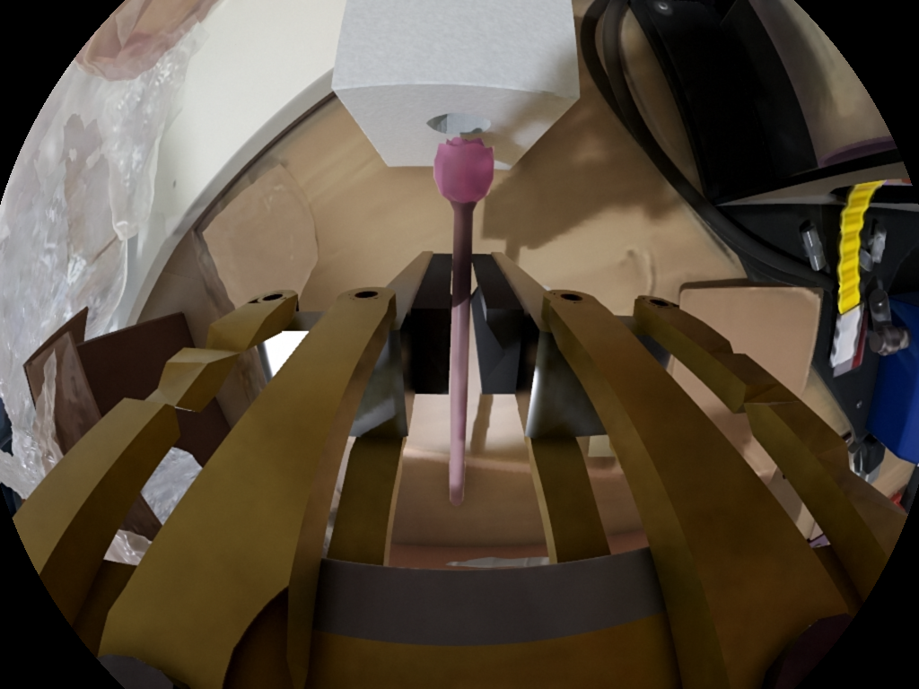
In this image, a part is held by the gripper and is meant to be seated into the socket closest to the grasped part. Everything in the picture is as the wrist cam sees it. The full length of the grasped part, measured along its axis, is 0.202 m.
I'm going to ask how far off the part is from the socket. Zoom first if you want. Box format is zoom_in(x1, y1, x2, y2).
zoom_in(330, 90, 650, 410)
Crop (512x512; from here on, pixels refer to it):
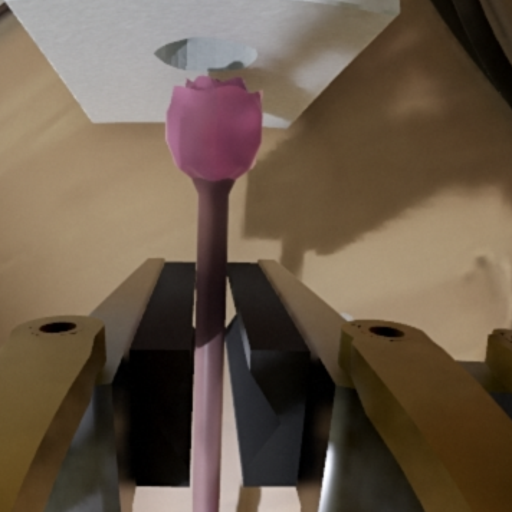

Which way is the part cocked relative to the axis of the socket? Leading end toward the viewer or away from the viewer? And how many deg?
15 deg toward

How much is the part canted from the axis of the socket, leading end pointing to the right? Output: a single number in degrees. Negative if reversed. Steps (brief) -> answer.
Leading end at x=216, y=77
50 mm back along its center line: x=211, y=295
If it were straight, that would be at x=208, y=308
The difference has a component of 2.3 px to the right
At about 4.52 px/mm, that's 2.3 / 4.52 = 0.5 mm
Its tail end leans asin(0.5 / 50) = 1° that way, so its leading end points to the left
So: -1
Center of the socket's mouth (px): x=206, y=56
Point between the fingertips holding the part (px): x=210, y=303
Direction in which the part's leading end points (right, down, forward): [0.02, -0.85, -0.52]
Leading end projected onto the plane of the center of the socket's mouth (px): x=216, y=58
